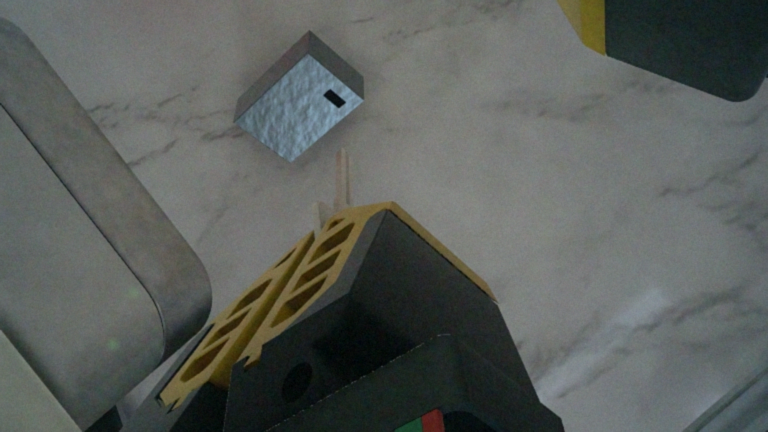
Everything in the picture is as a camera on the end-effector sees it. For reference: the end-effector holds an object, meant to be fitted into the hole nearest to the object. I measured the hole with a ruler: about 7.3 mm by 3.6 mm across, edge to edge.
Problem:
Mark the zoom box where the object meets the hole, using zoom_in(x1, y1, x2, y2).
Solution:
zoom_in(240, 30, 460, 250)
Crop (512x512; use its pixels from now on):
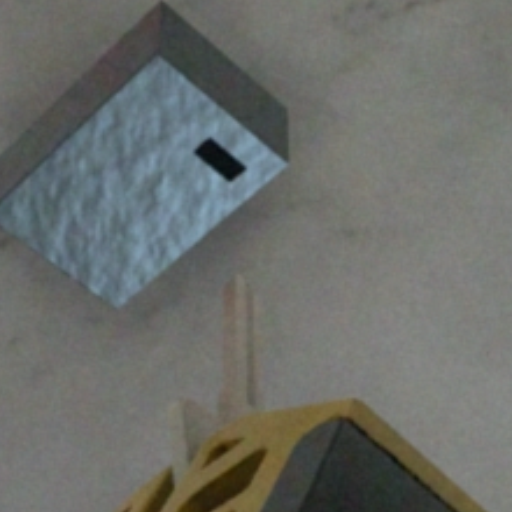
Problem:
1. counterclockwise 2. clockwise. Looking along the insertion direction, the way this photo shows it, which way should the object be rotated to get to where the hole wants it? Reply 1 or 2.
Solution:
1
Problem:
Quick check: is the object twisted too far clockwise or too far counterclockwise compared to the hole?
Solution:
clockwise
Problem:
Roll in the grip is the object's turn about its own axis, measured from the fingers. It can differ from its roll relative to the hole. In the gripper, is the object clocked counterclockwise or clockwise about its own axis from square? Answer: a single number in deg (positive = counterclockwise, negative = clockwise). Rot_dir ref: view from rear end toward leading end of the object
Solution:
-5
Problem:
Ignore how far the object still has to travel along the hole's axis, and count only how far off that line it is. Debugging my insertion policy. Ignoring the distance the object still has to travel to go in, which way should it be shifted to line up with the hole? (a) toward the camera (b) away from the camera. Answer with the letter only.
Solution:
b
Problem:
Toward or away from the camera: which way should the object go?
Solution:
Away from the camera
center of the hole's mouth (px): [220, 160]
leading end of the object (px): [240, 282]
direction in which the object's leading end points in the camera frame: [-0.06, -0.68, 0.74]
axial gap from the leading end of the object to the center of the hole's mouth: 30 mm
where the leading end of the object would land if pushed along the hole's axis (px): [241, 144]
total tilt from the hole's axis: 1 degree
